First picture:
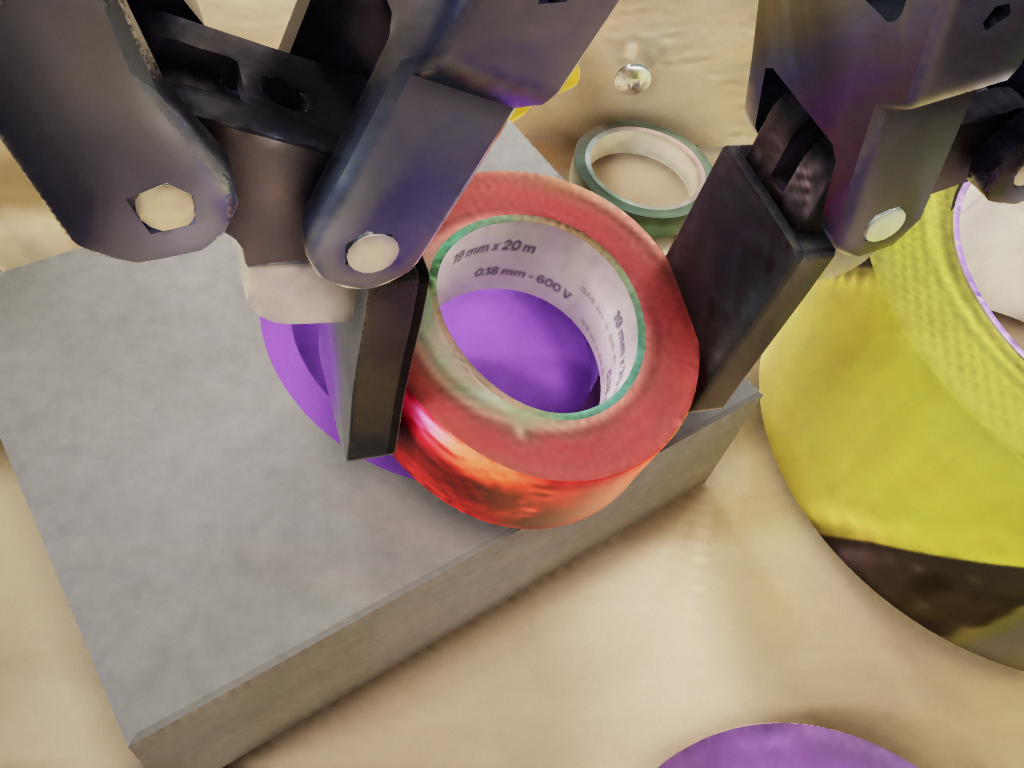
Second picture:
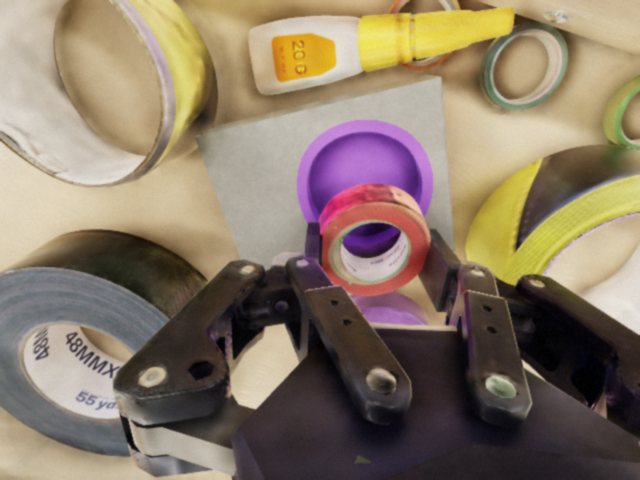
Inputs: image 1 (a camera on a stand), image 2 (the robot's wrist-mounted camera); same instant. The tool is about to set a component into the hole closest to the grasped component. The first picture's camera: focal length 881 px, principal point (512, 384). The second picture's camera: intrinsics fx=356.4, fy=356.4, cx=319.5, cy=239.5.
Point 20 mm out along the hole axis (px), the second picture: (364, 208)
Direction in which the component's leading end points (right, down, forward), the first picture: [-0.26, 0.46, 0.85]
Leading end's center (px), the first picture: (511, 373)
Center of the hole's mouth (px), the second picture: (362, 193)
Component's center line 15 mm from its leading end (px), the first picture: (537, 325)
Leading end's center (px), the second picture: (369, 231)
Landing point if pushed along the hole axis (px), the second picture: (368, 227)
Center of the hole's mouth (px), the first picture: (450, 316)

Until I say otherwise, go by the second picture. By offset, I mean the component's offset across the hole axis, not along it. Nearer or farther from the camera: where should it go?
nearer

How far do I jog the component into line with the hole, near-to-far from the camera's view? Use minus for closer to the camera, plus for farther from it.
-18.0 mm
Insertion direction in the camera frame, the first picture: [-0.15, 0.58, 0.80]
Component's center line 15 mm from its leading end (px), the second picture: (372, 250)
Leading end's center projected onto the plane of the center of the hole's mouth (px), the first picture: (506, 392)

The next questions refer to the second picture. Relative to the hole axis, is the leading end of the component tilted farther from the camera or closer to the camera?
Closer

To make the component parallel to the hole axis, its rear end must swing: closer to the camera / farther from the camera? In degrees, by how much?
Closer, 9°

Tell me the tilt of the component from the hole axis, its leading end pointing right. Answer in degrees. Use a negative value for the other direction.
-2
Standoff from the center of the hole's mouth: 5.3 mm
